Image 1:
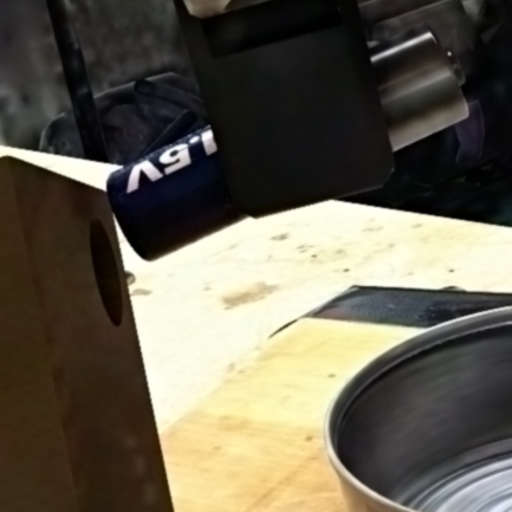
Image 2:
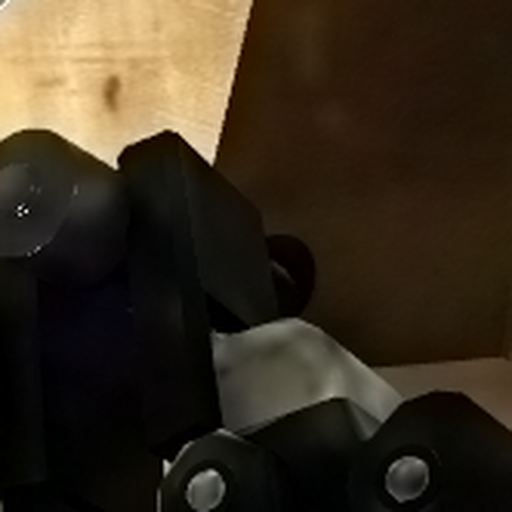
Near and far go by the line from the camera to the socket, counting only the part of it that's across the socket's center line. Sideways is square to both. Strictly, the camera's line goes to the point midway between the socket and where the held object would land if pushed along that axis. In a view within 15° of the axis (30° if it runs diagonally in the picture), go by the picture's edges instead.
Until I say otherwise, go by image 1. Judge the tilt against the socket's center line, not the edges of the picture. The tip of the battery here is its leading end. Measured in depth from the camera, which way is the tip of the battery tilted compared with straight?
Away from the camera
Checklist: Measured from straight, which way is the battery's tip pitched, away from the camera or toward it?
The tip is pitched 6° away from the camera.
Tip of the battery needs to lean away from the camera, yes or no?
No
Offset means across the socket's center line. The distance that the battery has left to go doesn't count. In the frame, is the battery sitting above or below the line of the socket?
Above
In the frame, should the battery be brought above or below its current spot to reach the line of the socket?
Below
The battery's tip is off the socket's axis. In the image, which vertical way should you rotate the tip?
Up
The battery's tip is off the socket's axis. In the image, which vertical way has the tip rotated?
Down
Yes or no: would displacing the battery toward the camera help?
No
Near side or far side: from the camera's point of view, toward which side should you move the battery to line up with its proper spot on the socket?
Far side
